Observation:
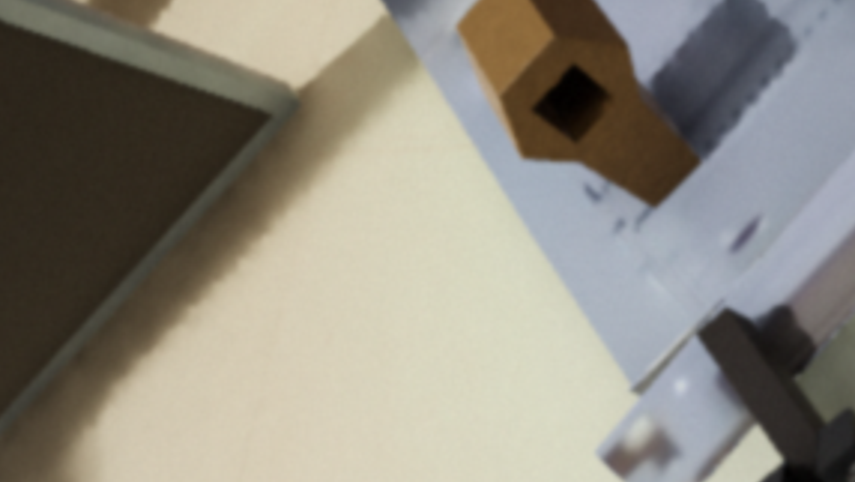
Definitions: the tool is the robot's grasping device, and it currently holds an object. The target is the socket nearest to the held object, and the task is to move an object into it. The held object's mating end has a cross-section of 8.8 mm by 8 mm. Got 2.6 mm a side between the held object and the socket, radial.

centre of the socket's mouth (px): (575, 104)
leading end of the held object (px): (721, 324)
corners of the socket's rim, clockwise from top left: (573, 62), (617, 99), (576, 143), (530, 109)
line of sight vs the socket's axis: 38.6°
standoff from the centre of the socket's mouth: 65.7 mm
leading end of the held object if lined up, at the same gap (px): (714, 314)
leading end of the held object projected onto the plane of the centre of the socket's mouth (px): (583, 116)
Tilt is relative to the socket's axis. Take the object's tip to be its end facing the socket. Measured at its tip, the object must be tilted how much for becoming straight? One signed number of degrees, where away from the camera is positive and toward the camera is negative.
+9.4°
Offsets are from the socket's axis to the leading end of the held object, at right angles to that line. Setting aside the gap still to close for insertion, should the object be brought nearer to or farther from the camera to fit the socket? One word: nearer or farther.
nearer
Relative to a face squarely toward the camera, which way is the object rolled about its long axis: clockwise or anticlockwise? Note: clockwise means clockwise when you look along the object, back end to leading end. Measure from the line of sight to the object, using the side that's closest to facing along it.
anticlockwise
